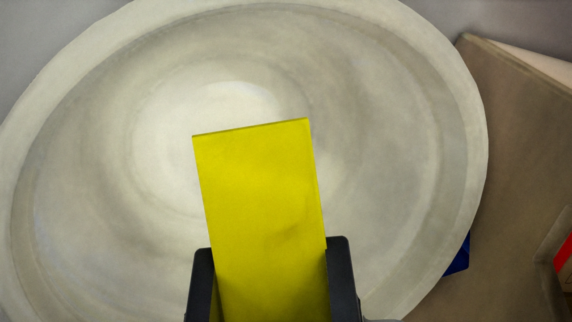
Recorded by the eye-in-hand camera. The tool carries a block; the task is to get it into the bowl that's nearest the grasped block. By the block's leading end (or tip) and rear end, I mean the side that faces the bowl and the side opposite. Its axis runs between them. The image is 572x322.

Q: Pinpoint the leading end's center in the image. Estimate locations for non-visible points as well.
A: [264, 222]
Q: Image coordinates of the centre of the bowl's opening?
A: [260, 230]
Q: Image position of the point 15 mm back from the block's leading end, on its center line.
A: [271, 256]
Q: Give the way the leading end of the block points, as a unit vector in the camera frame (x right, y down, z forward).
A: [-0.16, -0.49, 0.86]
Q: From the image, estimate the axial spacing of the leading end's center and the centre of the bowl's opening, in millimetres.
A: 11 mm
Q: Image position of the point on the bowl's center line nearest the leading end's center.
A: [270, 254]
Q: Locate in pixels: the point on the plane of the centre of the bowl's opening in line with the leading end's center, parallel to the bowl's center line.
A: [254, 198]
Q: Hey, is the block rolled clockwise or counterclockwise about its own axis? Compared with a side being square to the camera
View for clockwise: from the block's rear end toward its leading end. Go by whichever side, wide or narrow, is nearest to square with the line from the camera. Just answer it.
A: Clockwise
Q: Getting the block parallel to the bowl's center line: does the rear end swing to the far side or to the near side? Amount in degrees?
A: Far side, 4°
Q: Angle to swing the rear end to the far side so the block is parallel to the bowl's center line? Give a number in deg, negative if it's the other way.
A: +4
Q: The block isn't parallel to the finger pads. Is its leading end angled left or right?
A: Left
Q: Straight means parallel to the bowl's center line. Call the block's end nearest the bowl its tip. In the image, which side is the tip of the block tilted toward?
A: Right
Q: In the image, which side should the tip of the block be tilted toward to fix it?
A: Left
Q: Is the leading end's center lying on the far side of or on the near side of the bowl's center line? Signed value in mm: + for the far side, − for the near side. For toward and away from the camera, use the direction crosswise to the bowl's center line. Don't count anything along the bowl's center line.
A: -12
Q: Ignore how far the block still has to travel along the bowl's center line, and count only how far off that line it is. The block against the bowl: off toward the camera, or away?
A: toward the camera
